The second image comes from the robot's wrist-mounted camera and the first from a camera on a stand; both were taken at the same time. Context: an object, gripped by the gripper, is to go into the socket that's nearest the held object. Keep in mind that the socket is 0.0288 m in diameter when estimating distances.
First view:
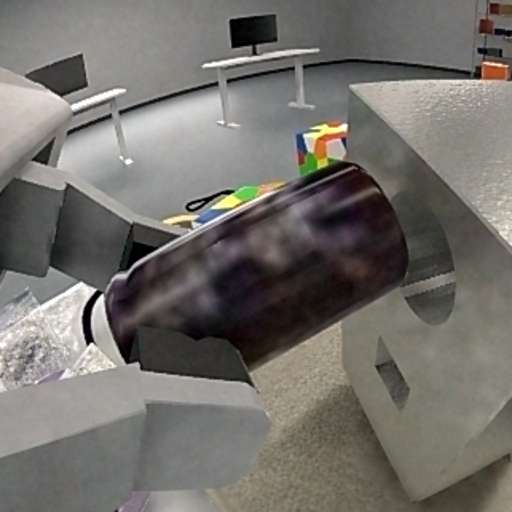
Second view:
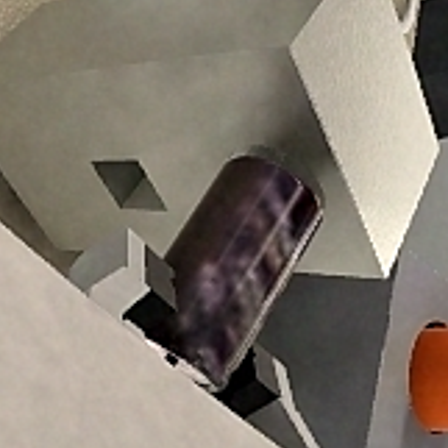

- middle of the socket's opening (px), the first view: [415, 259]
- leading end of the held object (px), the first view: [371, 222]
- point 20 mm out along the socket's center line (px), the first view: [323, 285]
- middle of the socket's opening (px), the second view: [273, 187]
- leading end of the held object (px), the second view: [274, 189]
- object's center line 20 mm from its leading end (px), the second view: [234, 255]
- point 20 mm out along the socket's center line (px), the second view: [240, 243]
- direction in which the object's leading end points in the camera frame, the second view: [0.50, -0.76, 0.42]
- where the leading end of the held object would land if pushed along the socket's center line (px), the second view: [287, 169]
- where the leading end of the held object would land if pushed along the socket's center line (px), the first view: [405, 214]

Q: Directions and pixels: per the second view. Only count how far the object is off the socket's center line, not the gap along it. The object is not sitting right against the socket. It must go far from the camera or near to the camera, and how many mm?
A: Far from the camera, by 9.4 mm.

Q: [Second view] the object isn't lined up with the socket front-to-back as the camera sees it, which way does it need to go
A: back, away from the camera

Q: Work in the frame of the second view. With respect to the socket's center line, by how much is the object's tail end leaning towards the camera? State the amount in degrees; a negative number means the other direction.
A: -12.0

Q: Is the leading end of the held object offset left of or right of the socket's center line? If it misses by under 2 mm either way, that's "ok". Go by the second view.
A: ok

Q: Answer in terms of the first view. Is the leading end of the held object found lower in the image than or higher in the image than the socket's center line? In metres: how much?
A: 0.0094 m higher
